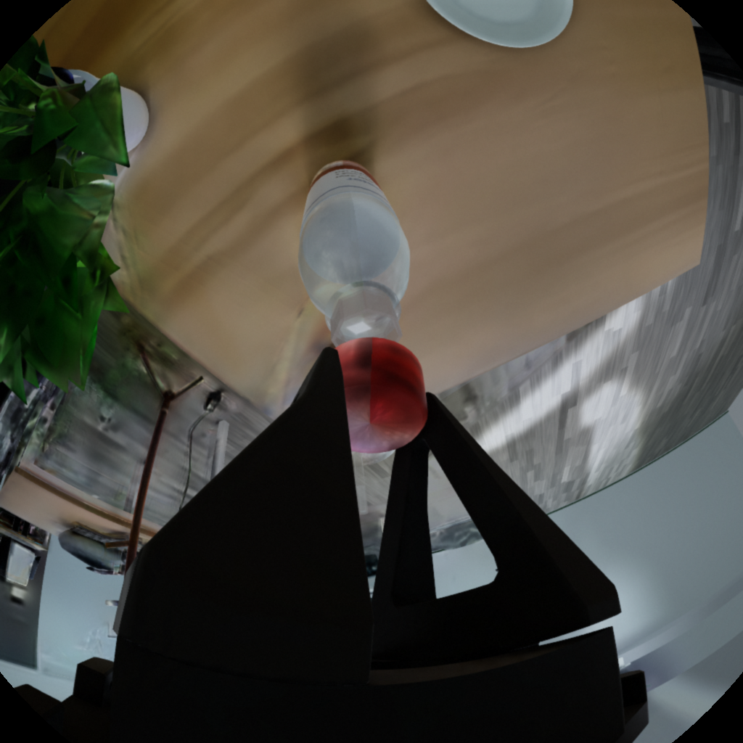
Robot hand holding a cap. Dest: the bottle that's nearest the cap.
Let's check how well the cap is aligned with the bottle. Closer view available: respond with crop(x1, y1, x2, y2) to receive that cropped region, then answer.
crop(240, 230, 480, 470)
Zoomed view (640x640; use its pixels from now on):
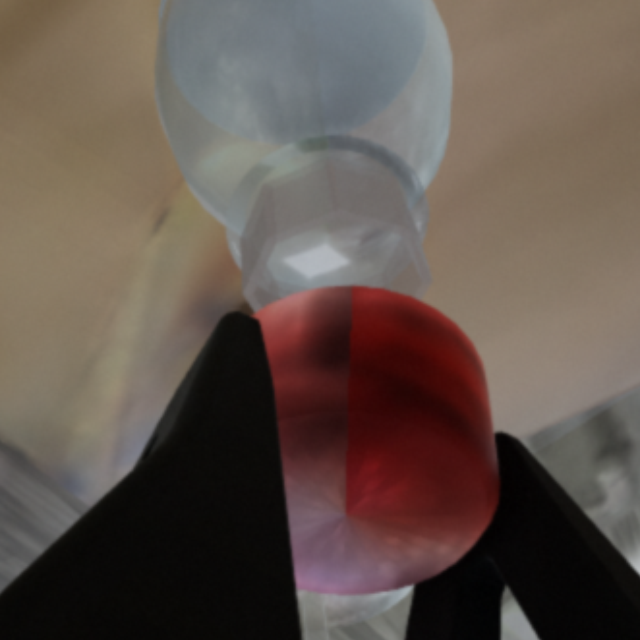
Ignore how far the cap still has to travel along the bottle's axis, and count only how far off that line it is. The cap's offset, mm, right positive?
-0.9 mm
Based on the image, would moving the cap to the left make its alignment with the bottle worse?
Yes
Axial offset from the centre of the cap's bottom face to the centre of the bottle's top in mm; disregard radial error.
27.1 mm
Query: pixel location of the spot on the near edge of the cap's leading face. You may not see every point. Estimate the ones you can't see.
[332, 286]
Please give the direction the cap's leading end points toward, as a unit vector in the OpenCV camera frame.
[0.02, -0.67, 0.74]
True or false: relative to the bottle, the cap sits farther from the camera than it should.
False
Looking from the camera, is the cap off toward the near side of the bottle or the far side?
Near side
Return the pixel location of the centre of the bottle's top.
[337, 287]
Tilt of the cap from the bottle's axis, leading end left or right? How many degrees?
right, 7°
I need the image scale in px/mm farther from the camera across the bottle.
5.3
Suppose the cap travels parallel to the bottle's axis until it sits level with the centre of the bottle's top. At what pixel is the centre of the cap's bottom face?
[325, 254]
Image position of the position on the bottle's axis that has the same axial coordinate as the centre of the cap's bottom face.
[363, 432]
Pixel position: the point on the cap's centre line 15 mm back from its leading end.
[347, 499]
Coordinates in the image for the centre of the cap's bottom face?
[350, 399]
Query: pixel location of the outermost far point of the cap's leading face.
[364, 491]
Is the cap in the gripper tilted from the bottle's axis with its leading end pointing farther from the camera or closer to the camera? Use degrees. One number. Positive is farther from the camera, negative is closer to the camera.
5
